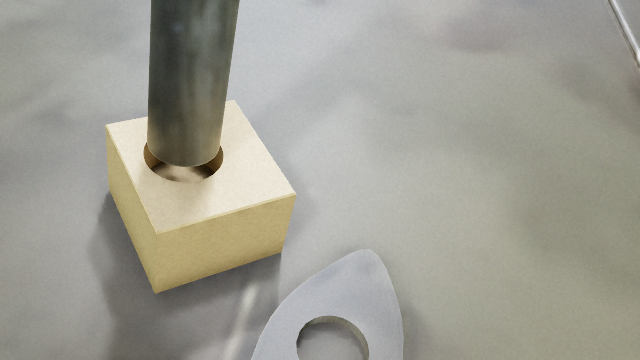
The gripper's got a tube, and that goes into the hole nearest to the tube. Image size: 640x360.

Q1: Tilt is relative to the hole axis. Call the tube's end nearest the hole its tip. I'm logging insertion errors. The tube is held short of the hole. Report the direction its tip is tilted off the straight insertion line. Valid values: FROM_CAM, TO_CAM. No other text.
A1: TO_CAM
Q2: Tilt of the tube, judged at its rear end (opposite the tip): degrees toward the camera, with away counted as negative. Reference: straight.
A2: -2°
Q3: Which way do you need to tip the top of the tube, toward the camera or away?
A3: toward
